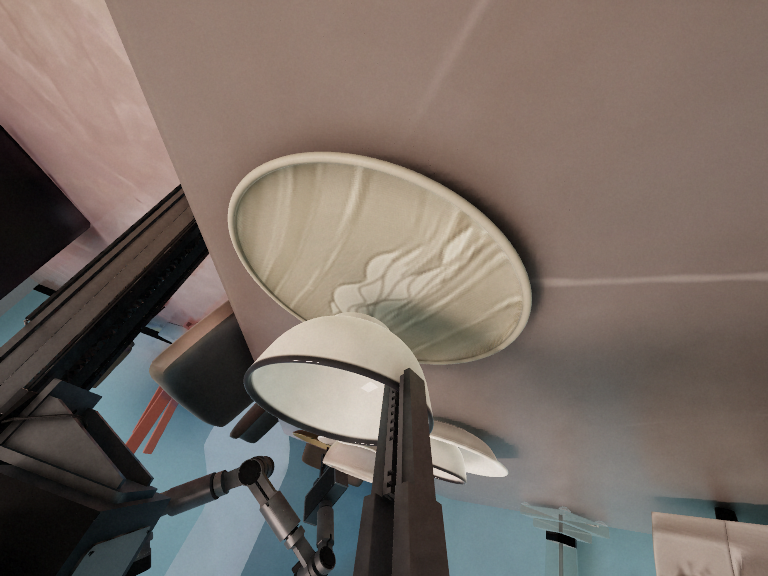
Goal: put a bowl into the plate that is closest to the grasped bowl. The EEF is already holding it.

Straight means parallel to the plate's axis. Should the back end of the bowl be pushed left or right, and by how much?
Left, 5°

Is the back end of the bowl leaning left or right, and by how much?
Right, 5°

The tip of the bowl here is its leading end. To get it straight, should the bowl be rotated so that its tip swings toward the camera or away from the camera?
Toward the camera

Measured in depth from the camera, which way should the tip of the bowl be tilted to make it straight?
Toward the camera

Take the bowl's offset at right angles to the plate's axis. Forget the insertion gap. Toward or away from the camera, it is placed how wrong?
Too far away from the camera

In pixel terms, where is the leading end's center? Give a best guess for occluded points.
(359, 332)

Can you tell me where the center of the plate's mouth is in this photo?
(367, 295)

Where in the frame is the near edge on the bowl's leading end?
(367, 313)

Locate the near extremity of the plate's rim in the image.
(411, 182)

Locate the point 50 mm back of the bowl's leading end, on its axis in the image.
(341, 397)

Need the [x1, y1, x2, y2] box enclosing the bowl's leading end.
[327, 311, 392, 350]

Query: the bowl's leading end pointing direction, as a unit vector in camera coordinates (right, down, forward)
[0.18, -0.72, 0.67]

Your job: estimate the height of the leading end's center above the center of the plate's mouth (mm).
15.7 mm

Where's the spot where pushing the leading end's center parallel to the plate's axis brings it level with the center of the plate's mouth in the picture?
(367, 314)
